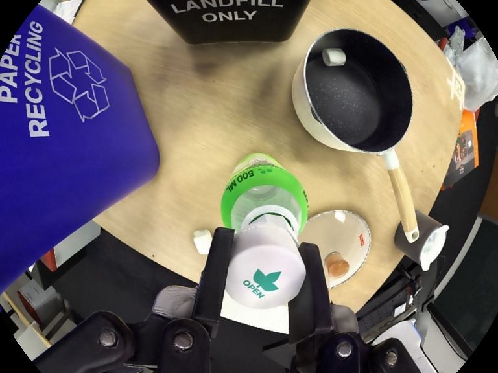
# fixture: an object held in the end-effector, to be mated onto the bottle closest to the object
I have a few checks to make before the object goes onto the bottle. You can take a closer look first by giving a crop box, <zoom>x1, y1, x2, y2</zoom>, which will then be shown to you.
<zoom>200, 190, 340, 330</zoom>
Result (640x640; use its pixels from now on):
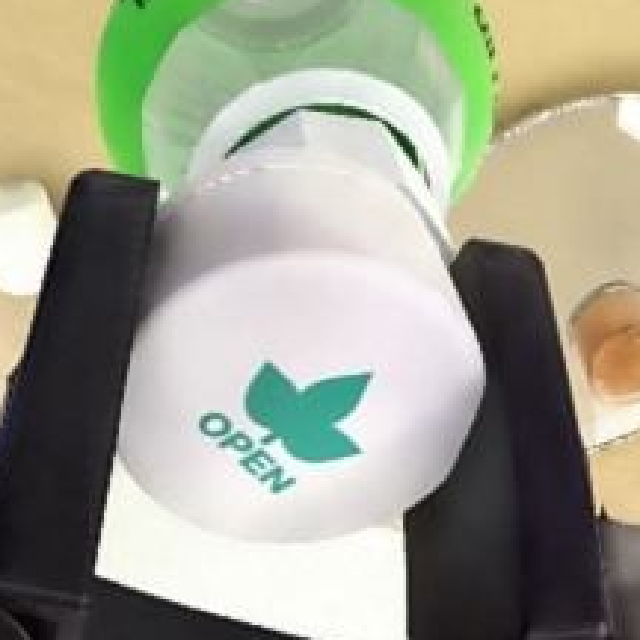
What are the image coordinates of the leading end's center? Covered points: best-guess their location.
x=282, y=289
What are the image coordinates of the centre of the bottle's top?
x=335, y=280
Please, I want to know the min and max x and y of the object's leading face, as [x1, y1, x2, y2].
[129, 146, 433, 410]
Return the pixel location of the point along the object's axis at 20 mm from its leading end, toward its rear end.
x=298, y=413
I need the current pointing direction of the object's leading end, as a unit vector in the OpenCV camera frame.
[0.00, -0.17, 0.99]
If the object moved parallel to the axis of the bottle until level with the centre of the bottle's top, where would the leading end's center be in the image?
x=281, y=273
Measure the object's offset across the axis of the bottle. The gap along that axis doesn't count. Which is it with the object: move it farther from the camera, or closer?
Move it farther from the camera, 1.8 mm.
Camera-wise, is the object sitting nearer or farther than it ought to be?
nearer
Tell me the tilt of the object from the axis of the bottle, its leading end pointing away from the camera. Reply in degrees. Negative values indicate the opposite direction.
3
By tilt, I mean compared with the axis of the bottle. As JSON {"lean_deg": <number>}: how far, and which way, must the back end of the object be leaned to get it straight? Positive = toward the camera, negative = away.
{"lean_deg": -3}
